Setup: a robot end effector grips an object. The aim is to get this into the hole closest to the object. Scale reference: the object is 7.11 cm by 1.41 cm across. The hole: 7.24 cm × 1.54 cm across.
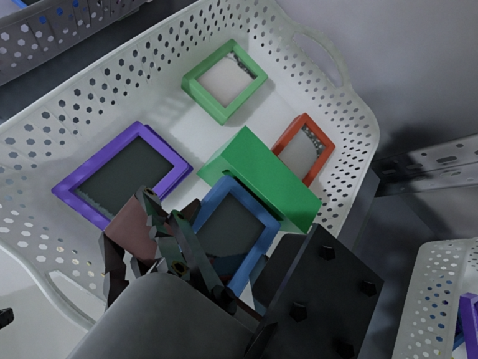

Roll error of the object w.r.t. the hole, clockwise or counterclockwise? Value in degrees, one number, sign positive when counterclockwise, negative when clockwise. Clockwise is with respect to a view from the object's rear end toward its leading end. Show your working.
Across its leading end, its midline runs from (226, 173) to (278, 224)
Matched to the hole, that would run from (225, 174) to (279, 224)
So it's rolled about 2° clockwise
=> -2
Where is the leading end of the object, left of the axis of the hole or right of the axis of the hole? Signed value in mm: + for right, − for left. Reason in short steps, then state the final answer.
Leading end at (253, 200), hole at (253, 196)
Gap along the axis ≈ 3.4 mm
Pushed straight in, it lands at (255, 197)
Its miss has a component of 2.5 px right
Scale that way ≈ 1.1 px/mm
Offset = 2.5 / 1.1 = 2.3 mm
=> 2.3
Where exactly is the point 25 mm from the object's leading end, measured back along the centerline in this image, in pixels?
(237, 222)
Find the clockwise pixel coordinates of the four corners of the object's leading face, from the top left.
(223, 175), (229, 172), (283, 225), (274, 224)
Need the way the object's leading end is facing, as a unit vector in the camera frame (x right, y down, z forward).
[0.58, -0.73, 0.37]
